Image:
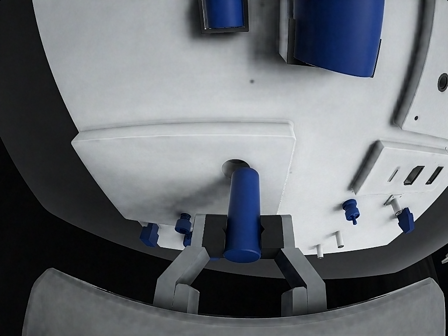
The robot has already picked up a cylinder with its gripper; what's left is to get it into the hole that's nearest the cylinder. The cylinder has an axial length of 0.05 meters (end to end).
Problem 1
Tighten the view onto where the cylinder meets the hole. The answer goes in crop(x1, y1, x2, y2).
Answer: crop(170, 140, 320, 290)
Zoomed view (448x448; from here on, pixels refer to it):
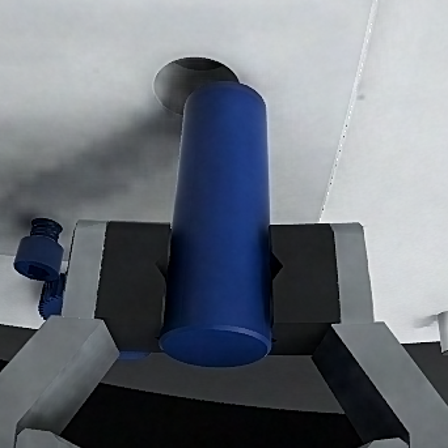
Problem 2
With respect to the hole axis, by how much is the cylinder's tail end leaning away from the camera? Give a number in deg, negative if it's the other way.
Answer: -4
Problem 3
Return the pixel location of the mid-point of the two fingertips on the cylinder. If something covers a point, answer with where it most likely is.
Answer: [219, 232]
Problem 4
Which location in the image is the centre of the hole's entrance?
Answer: [196, 89]
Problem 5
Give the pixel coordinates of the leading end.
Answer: [225, 109]
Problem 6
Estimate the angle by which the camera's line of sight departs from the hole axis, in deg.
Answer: 46°
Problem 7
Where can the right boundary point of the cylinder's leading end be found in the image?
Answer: [266, 111]
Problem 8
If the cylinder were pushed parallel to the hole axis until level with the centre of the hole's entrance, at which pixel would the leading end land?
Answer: [225, 103]
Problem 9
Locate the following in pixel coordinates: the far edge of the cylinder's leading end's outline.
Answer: [223, 137]
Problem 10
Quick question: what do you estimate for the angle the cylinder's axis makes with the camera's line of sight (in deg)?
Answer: 44°
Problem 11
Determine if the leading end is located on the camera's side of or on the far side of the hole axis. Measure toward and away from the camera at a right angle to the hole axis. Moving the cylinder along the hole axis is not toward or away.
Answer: far side
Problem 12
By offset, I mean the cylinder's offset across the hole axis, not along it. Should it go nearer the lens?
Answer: Yes
